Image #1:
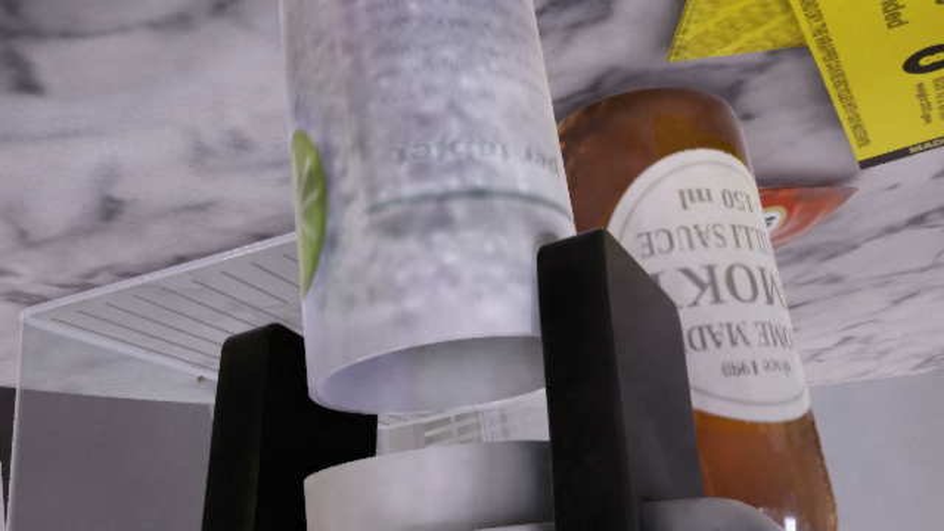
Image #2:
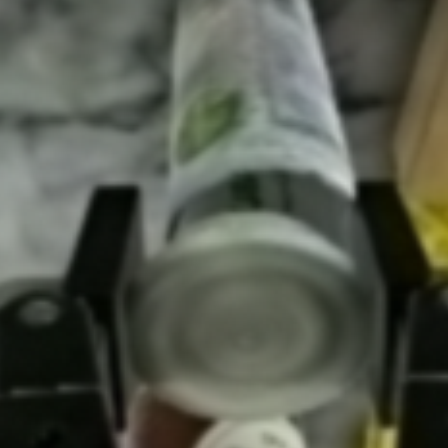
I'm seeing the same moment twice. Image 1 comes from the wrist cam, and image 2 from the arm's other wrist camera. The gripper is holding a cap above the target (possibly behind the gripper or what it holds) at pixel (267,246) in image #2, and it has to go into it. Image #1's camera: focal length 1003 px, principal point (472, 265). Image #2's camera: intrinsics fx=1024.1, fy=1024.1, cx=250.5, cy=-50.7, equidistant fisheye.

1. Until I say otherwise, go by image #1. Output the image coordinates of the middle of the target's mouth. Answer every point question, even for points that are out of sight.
(454, 377)
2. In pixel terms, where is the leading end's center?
(440, 467)
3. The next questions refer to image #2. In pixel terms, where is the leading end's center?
(247, 287)
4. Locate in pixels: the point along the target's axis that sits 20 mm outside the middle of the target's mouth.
(276, 336)
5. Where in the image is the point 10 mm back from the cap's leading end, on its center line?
(249, 335)
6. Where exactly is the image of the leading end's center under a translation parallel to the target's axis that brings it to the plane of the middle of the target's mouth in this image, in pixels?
(244, 251)
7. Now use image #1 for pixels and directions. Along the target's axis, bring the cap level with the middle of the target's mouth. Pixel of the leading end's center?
(430, 386)
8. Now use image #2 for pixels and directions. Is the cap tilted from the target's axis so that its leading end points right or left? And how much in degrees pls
1.1° right
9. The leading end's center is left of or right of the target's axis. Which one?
Left
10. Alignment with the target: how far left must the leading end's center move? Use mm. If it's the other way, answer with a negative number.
-3.4
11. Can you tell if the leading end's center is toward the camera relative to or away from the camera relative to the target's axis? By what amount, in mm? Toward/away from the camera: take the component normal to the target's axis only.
0.5 mm away
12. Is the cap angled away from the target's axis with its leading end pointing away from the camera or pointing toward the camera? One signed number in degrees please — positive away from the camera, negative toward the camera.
-1.2
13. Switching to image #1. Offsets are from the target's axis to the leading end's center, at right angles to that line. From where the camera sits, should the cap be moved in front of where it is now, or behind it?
in front
